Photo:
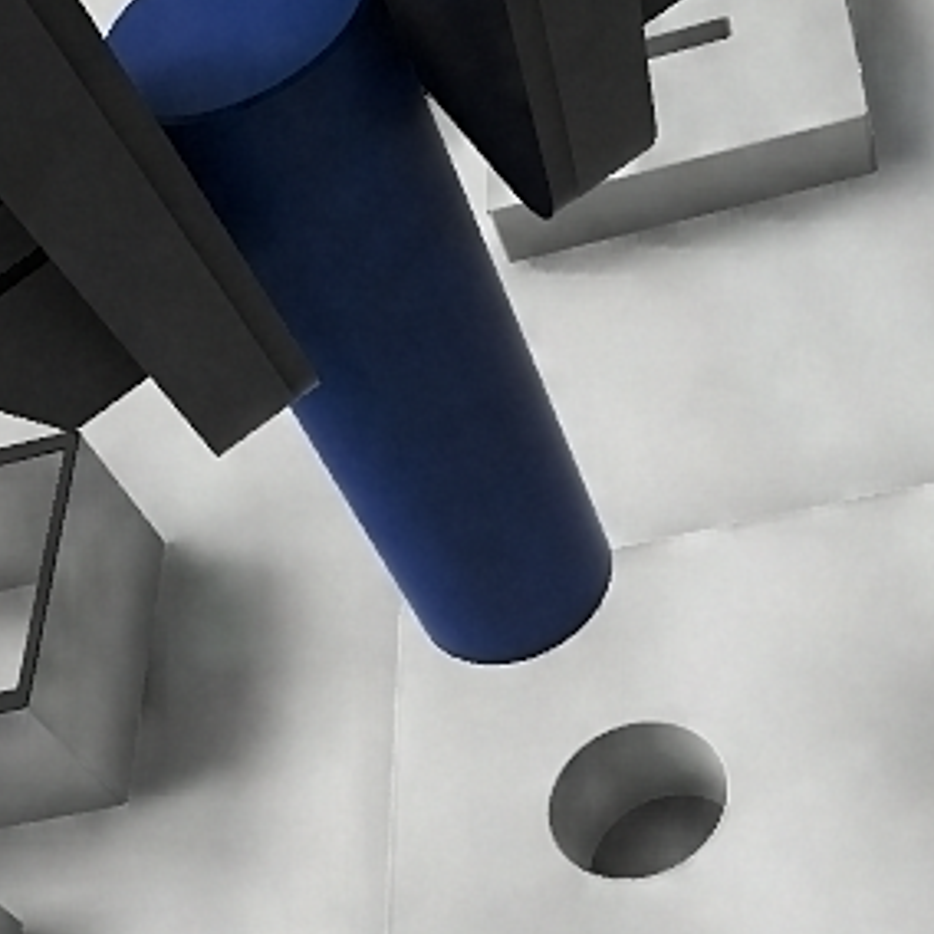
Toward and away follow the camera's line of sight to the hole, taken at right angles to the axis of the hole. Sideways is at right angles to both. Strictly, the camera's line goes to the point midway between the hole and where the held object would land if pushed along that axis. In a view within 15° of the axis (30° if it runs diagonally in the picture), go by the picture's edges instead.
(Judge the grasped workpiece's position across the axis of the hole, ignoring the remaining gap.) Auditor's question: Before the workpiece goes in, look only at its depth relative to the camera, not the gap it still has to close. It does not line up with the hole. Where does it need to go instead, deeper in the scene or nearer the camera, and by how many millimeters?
Nearer the camera, 3.1 mm

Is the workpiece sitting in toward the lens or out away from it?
out

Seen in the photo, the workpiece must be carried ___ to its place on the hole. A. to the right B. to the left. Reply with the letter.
A

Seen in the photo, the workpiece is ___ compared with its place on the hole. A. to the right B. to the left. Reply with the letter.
B
